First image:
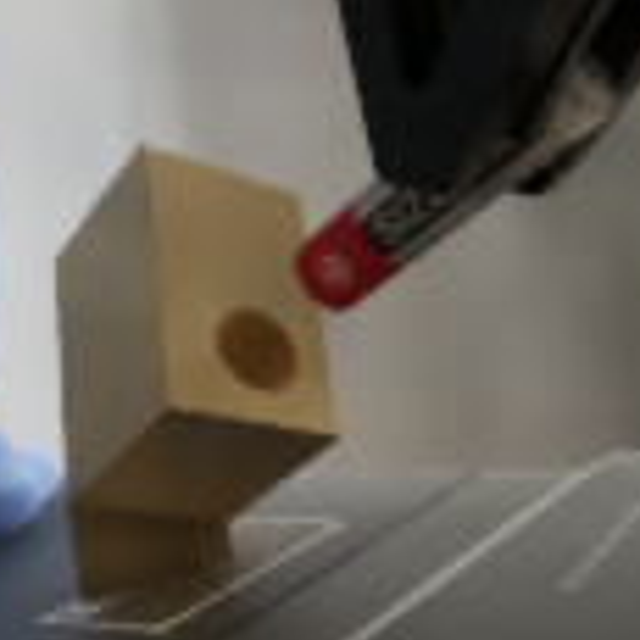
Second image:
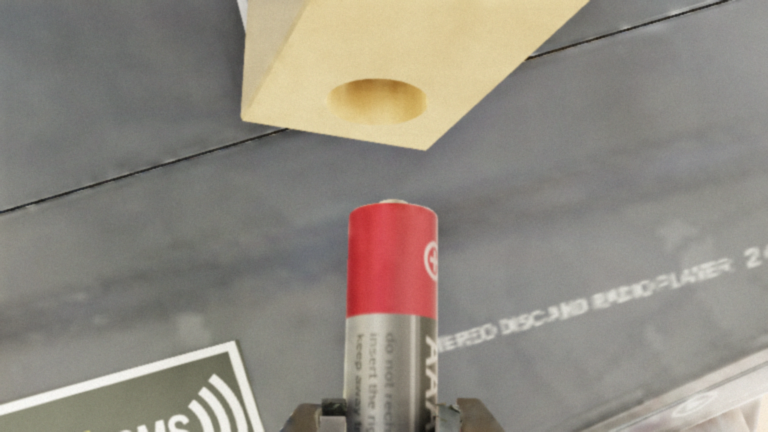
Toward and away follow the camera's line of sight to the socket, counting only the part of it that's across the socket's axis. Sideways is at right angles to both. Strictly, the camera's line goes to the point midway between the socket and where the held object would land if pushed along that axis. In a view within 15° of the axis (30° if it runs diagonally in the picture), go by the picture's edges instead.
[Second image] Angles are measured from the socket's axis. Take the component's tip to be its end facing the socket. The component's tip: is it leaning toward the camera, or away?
toward
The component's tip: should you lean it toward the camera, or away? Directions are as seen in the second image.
away
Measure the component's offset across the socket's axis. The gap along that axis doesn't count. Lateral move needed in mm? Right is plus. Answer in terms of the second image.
-2 mm
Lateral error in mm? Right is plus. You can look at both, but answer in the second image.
2 mm
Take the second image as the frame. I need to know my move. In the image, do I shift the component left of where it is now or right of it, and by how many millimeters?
Left of it, 2 mm
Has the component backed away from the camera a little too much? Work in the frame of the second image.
No
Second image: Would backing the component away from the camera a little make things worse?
No
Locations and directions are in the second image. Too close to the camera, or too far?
Too close.
